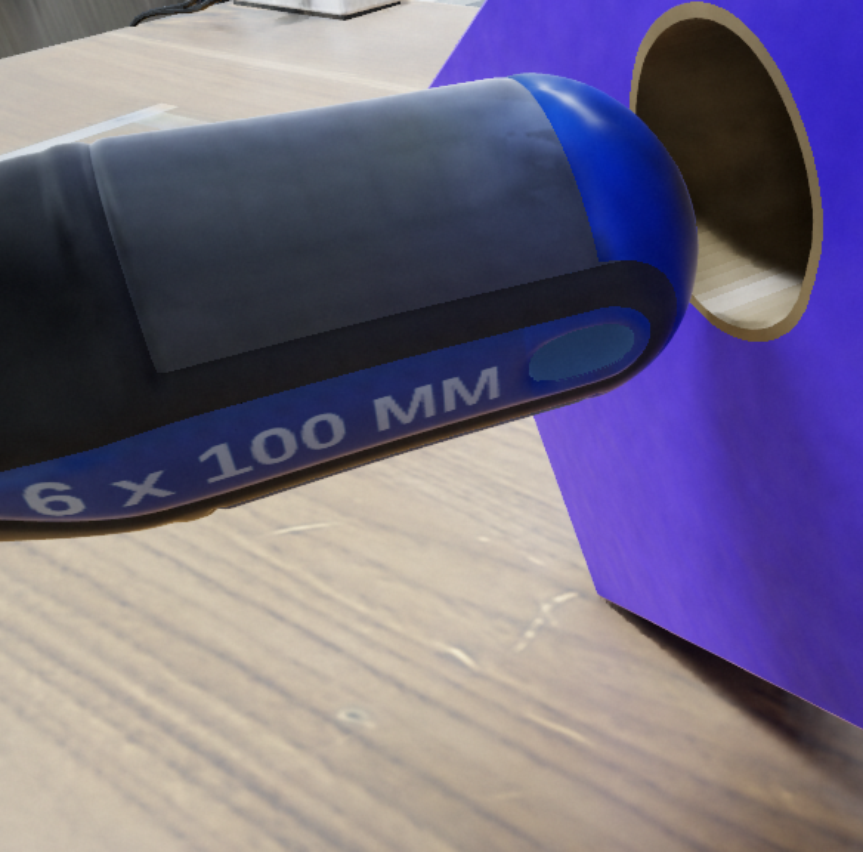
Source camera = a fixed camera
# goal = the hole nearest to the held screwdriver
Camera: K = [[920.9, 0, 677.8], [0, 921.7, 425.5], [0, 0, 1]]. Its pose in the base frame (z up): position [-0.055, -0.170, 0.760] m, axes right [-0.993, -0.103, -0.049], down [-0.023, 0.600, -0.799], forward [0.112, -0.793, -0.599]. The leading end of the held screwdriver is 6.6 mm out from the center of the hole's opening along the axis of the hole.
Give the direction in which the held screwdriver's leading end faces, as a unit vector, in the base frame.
[-0.81, -0.58, -0.04]
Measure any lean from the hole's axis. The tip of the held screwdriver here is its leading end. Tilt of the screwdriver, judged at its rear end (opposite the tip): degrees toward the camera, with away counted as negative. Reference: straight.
-1.8°
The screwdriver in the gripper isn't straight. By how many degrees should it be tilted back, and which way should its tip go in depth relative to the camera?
1.8°, tip away from the camera
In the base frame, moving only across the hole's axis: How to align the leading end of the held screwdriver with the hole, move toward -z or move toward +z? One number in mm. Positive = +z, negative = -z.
1.7
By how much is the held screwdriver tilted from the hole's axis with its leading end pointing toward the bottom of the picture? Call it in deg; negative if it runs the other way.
3.6
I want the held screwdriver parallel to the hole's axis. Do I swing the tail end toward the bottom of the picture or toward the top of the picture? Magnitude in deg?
down, 3.6°
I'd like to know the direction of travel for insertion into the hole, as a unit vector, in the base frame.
[-0.78, -0.62, 0.00]
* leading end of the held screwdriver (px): [669, 215]
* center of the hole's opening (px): [713, 183]
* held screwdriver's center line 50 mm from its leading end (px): [186, 329]
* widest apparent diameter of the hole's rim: 318 px
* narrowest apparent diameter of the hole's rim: 162 px
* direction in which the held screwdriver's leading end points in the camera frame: [0.87, -0.30, 0.39]
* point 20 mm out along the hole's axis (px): [557, 230]
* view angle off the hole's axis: 58.9°
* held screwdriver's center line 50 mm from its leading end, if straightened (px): [199, 362]
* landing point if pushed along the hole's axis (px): [718, 200]
